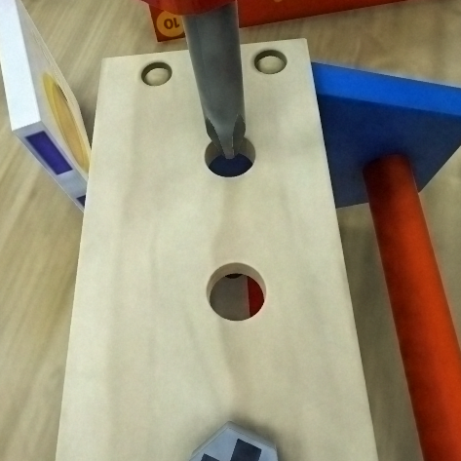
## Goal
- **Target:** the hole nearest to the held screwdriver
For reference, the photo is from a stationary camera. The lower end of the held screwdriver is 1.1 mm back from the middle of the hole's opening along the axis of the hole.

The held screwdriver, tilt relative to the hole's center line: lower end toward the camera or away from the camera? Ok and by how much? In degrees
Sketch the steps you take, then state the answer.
Lower end at [230, 153]
30 mm back along its center line: [218, 72]
If it were straight, that would be at [225, 72]
The difference has a component of 0.9 px away from the camera
At about 3.5 px/mm, that's 0.9 / 3.5 = 0.3 mm
Its upper end leans asin(0.3 / 30) = 1° that way, so its lower end points toward the camera
=> toward, 1°
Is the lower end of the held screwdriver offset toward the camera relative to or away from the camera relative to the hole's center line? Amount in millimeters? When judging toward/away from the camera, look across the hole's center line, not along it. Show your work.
Lower end at [230, 153], hole at [229, 154]
Gap along the axis ≈ 1.1 mm
Pushed straight in, it lands at [230, 155]
Its miss has a component of 0.7 px toward the camera
Scale that way ≈ 2.89 px/mm
Offset = 0.7 / 2.89 = 0.2 mm
=> toward, 0.2 mm
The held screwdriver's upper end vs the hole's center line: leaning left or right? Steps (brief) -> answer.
Lower end at [230, 153]
30 mm back along its center line: [218, 72]
If it were straight, that would be at [225, 72]
The difference has a component of 7.7 px left
At about 4.66 px/mm, that's 7.7 / 4.66 = 1.7 mm
Its upper end leans asin(1.7 / 30) = 3° that way, so its lower end points right
=> left
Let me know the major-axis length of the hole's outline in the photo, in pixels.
51 px
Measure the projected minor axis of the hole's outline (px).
42 px
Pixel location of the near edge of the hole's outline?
[231, 176]
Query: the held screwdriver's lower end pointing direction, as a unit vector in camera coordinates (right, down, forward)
[0.17, 0.39, 0.91]
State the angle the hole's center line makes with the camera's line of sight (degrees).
35°
